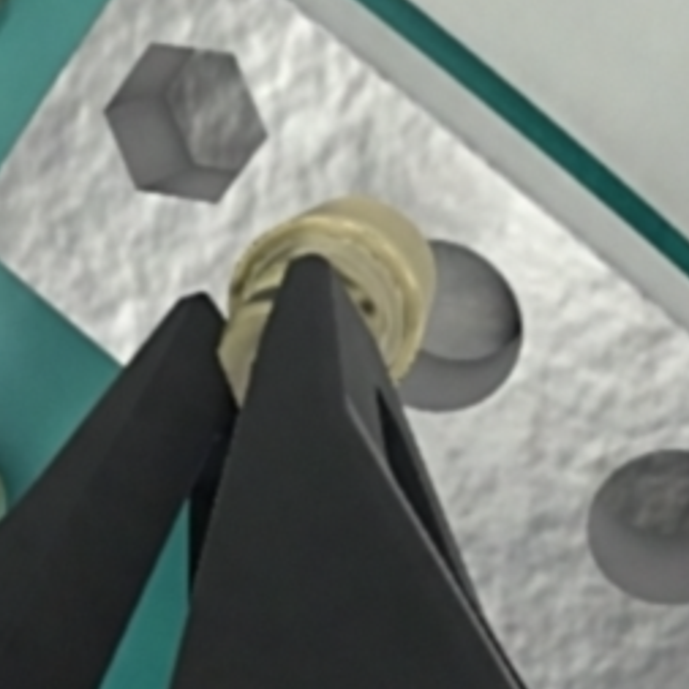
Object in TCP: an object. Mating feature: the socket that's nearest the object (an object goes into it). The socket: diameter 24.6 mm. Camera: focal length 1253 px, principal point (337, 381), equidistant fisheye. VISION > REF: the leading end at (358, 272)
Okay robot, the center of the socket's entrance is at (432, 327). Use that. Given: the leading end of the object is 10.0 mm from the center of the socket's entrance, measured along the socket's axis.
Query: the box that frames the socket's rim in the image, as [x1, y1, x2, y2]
[344, 238, 523, 412]

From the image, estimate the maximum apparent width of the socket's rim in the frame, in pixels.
182

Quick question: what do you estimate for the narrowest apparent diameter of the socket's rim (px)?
169

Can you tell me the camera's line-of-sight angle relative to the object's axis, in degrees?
18.7

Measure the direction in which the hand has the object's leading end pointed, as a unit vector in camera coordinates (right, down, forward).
[0.22, -0.33, 0.92]

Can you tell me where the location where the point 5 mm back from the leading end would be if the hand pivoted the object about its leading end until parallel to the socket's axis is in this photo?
(349, 282)

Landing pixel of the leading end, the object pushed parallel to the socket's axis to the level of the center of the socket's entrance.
(374, 255)

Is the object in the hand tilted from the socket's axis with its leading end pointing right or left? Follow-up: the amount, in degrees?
0.6° left

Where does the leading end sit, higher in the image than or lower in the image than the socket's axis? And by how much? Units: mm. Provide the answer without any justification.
9.5 mm higher

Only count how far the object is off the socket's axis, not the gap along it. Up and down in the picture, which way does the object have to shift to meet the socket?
Down

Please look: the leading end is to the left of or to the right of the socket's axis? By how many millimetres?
8.1 mm left

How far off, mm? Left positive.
8.1 mm
